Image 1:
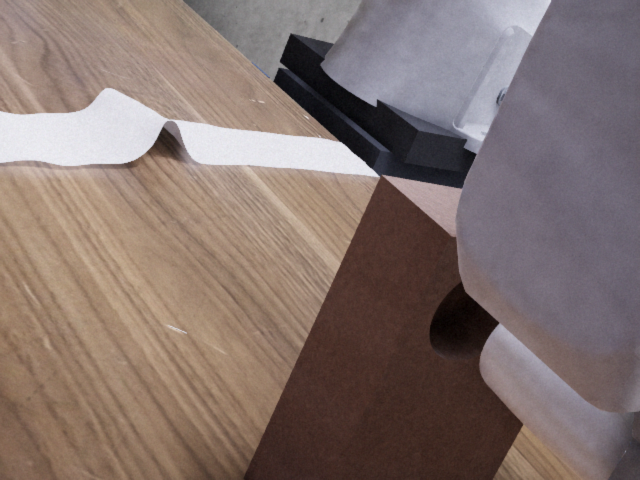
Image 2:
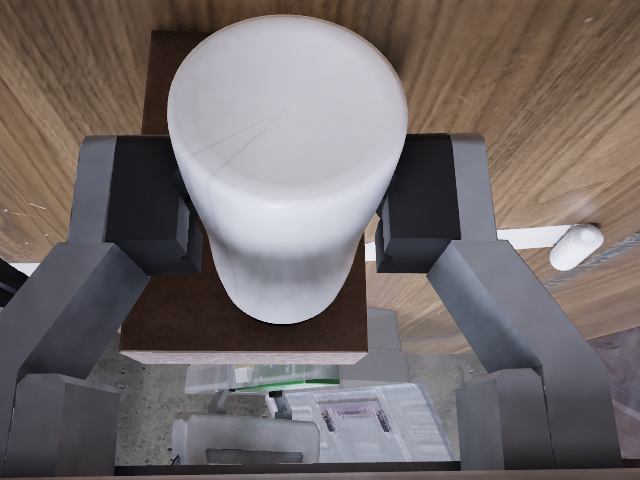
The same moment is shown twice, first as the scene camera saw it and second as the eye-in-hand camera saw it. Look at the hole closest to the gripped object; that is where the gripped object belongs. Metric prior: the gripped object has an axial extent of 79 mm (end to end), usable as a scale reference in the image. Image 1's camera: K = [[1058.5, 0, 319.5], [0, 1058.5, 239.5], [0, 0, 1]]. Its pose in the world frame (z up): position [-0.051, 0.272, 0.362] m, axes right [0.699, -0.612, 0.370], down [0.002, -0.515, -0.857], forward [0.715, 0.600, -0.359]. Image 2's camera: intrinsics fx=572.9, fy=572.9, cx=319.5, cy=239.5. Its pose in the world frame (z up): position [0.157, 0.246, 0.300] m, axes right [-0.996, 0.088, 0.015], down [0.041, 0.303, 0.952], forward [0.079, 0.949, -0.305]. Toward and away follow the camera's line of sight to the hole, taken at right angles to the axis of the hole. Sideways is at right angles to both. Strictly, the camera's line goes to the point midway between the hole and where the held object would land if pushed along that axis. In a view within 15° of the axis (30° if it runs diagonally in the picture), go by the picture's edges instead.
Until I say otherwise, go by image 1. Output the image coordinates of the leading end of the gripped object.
[526, 342]

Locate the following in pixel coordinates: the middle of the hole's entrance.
[478, 314]

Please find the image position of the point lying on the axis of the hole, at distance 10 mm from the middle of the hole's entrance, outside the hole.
[501, 336]

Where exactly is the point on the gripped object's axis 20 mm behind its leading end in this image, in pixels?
[577, 391]

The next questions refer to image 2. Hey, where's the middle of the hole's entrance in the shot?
[282, 274]

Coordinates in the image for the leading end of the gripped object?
[283, 269]

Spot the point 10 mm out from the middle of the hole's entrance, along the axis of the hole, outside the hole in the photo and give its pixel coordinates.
[282, 265]

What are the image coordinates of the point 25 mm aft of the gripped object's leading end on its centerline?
[284, 238]

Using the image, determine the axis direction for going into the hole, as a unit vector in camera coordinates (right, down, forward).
[-0.07, 0.31, 0.95]

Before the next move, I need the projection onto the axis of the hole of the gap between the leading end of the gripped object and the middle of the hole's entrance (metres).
0.018

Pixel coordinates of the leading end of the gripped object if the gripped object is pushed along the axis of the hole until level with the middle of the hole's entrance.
[282, 285]

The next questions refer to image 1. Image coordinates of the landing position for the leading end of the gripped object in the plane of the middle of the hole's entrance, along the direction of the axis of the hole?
[484, 304]

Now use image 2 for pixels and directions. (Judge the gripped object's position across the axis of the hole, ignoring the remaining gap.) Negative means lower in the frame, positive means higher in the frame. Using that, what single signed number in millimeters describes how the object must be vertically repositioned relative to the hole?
+3 mm

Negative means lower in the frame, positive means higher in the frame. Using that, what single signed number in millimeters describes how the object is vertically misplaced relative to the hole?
-3 mm

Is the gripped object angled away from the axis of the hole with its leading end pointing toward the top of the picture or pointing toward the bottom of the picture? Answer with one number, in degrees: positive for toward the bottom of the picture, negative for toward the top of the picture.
1
